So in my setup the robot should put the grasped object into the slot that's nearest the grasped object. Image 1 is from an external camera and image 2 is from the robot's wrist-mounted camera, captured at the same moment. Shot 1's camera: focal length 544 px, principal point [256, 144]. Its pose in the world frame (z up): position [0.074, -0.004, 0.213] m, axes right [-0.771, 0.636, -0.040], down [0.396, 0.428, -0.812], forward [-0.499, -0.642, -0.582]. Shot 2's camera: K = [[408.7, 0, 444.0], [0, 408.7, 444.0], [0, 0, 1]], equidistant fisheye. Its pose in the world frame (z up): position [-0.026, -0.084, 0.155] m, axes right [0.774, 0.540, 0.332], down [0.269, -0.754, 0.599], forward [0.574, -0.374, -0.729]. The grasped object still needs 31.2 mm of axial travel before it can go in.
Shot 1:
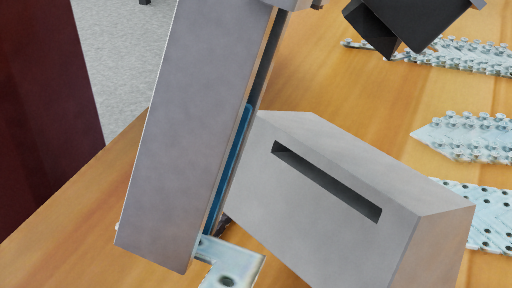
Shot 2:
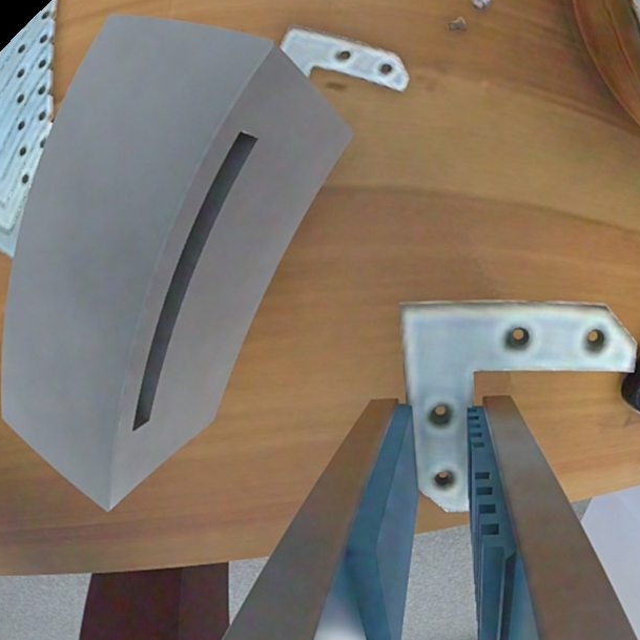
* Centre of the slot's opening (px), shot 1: [321, 178]
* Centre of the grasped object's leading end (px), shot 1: [266, 258]
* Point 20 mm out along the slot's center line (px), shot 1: [283, 182]
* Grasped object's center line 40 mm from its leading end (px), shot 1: [145, 270]
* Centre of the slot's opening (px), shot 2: [176, 293]
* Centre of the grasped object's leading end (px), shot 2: [399, 303]
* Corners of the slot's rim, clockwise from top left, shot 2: [241, 129], [258, 138], [149, 420], [131, 432]
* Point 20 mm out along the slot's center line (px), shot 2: [275, 352]
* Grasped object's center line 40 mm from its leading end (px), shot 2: [546, 439]
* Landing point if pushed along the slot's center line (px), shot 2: [261, 226]
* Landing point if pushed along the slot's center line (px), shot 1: [328, 243]
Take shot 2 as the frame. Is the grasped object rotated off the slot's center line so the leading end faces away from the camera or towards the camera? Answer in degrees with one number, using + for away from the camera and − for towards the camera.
-4
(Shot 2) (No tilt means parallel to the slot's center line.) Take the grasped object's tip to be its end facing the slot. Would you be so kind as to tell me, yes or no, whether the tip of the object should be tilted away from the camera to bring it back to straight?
Yes
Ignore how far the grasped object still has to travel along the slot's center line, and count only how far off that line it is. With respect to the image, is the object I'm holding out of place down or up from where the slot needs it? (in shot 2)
up
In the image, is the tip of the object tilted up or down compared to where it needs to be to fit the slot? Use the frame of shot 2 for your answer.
up
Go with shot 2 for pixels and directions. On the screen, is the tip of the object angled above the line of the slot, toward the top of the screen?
Yes
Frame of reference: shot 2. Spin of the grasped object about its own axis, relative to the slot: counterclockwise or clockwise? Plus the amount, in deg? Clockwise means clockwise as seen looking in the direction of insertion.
Counterclockwise, 1°
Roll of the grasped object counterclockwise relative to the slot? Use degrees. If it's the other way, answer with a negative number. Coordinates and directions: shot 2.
1
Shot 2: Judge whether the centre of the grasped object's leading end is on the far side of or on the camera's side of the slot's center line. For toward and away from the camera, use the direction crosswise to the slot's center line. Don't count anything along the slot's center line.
Far side
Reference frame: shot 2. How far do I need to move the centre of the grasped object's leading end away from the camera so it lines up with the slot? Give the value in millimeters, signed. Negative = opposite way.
-15.6
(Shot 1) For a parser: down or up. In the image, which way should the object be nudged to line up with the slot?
up
